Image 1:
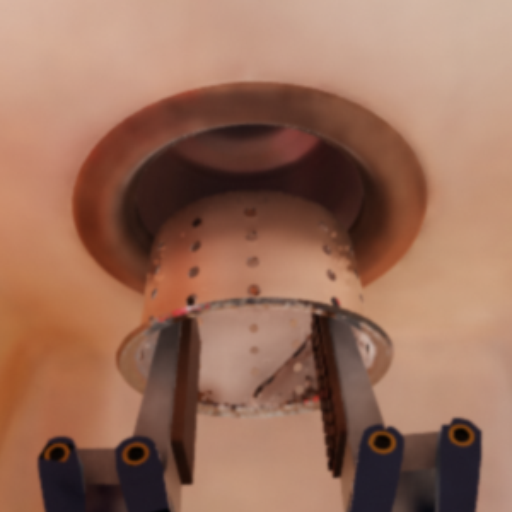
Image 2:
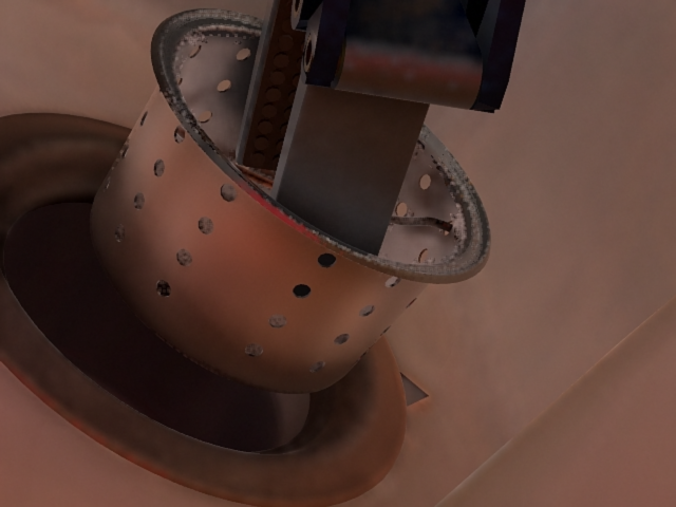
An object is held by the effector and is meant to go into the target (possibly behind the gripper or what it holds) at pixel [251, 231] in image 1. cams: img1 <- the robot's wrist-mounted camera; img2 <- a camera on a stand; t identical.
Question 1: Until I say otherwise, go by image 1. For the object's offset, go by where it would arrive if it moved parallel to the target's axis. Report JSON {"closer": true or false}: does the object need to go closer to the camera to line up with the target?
{"closer": true}
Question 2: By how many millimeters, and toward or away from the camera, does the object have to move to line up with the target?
6 mm toward the camera.
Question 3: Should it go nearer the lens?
Yes
